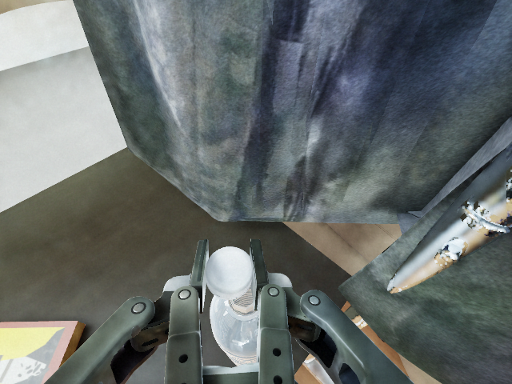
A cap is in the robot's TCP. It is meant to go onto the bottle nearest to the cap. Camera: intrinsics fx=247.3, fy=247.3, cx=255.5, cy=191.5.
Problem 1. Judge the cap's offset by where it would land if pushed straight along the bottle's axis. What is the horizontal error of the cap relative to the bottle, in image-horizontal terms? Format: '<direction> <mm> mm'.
left 7.0 mm
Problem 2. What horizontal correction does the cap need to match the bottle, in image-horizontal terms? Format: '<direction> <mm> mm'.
right 7.0 mm
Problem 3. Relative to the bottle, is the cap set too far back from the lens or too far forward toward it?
Too far back from the lens, 2.8 mm.
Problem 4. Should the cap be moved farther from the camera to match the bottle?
No
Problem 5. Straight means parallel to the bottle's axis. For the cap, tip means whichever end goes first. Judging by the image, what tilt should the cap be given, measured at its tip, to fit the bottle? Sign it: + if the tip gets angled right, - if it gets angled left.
7°
